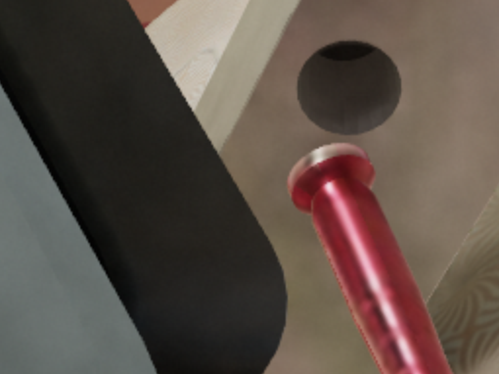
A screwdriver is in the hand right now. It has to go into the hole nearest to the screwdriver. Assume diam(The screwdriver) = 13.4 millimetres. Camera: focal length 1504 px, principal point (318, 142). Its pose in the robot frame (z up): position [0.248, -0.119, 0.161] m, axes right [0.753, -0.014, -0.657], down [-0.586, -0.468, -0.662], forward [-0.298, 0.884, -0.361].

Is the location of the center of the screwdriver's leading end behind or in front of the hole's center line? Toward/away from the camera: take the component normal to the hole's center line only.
In front
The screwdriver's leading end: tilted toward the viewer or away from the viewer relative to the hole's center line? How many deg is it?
Toward, 20.1°
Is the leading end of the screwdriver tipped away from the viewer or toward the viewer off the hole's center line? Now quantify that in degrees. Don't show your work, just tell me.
Toward, 20.1°
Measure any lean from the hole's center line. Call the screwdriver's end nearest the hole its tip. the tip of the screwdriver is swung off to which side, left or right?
left
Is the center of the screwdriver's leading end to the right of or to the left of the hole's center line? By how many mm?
Left, 4.4 mm
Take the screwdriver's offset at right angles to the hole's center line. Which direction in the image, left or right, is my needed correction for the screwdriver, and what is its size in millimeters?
Right, 4.4 mm
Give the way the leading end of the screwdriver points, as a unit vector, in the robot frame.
[-0.02, 0.90, 0.43]
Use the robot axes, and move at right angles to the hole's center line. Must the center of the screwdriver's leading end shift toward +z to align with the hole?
No
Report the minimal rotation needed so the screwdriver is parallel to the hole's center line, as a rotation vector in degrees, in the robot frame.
[-26, 0, -1]
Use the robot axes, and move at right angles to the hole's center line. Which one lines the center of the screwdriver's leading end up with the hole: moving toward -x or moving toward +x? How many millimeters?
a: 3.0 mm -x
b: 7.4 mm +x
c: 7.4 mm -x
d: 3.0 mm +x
d
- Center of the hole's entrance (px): (349, 88)
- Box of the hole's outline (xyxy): [296, 40, 401, 135]
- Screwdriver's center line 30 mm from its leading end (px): (392, 319)
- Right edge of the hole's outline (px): (401, 85)
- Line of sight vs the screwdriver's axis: 50.8°
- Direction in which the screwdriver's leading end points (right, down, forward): [-0.31, -0.70, 0.65]
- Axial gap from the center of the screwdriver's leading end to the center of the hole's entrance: 29.9 mm
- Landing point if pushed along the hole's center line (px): (323, 85)
